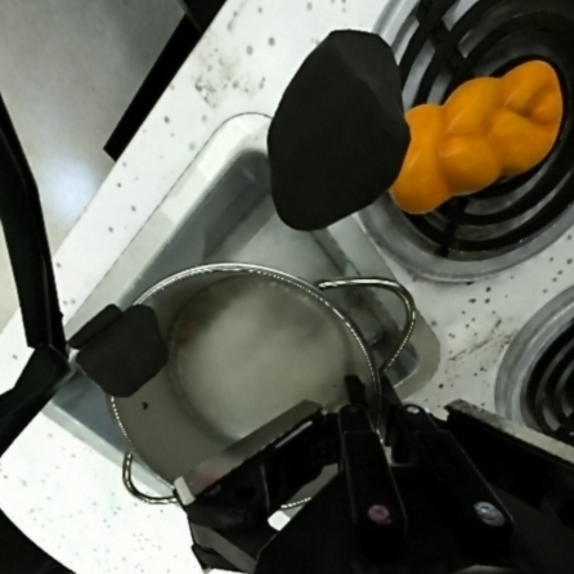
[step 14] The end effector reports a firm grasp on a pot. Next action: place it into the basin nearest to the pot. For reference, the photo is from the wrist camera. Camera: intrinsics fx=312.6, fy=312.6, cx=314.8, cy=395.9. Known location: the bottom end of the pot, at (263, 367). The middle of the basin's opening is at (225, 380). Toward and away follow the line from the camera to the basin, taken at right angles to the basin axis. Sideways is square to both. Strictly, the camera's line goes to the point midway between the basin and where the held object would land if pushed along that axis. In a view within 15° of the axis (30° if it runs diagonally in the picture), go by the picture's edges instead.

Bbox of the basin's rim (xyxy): [38, 133, 428, 515]
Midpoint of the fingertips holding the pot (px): (364, 390)
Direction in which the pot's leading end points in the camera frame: [-0.01, -0.42, 0.91]
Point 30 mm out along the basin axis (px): (211, 401)
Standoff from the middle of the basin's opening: 7.0 mm
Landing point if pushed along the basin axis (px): (265, 363)

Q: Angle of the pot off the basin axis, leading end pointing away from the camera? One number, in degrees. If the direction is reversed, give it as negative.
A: 4

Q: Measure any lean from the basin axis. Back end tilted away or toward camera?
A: toward

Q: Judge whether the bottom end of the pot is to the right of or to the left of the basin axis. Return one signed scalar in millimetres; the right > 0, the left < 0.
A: 18.1

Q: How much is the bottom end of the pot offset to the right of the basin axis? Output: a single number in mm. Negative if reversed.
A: 18.1

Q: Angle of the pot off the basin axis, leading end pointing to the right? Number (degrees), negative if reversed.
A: 0

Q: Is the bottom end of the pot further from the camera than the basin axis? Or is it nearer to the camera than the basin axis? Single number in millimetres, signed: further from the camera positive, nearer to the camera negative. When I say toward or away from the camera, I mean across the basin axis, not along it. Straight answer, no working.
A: -26.2

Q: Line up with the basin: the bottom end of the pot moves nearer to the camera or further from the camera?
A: Further
